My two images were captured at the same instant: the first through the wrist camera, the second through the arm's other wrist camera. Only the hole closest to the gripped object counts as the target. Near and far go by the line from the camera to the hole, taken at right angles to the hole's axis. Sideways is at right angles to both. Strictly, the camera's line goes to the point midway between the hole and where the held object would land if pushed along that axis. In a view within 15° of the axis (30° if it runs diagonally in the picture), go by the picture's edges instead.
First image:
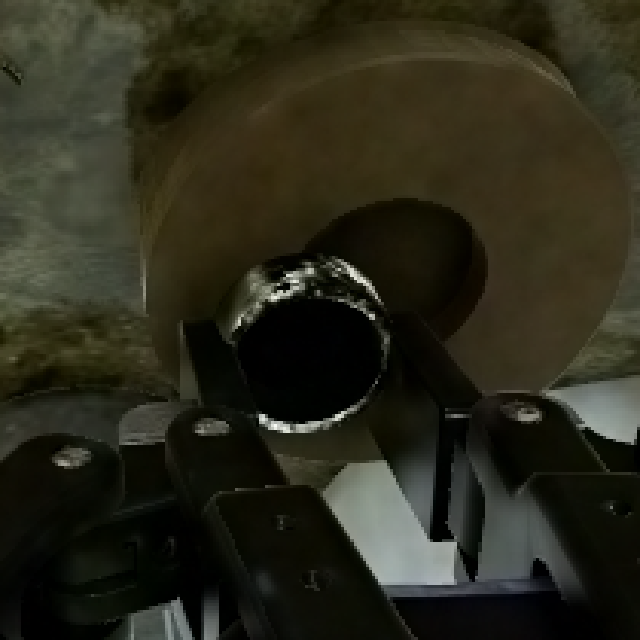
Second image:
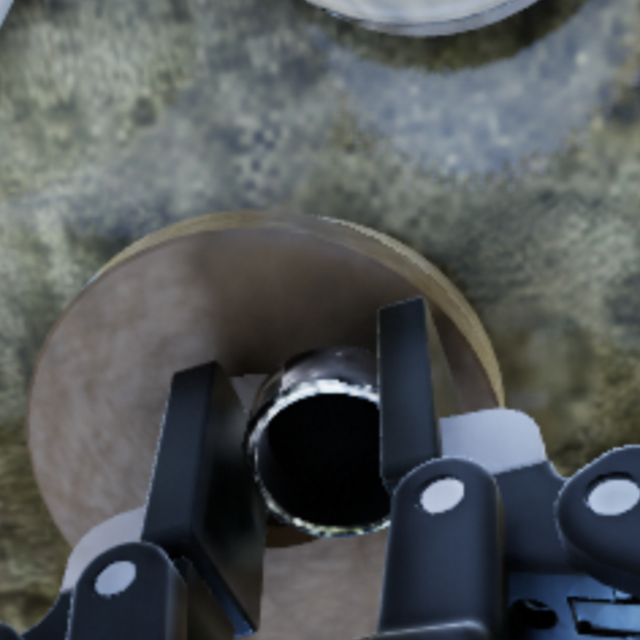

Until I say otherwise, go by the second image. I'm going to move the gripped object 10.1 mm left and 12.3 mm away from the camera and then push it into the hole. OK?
No. Swing the gripped object's back end 3° left, pivoting on its leading end. Then make that move, and slide it straight in.
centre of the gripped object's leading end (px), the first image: (295, 326)
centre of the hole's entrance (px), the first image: (385, 287)
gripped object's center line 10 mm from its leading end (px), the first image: (307, 359)
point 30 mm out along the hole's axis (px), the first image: (441, 400)
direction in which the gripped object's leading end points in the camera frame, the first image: [0.01, -0.53, 0.85]
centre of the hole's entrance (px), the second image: (264, 465)
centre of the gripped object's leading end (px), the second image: (339, 425)
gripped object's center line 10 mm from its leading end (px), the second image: (335, 459)
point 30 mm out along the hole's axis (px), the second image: (232, 573)
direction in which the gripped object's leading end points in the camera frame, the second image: [0.01, -0.54, 0.84]
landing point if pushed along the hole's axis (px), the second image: (340, 417)
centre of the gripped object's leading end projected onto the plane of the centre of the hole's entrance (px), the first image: (292, 317)
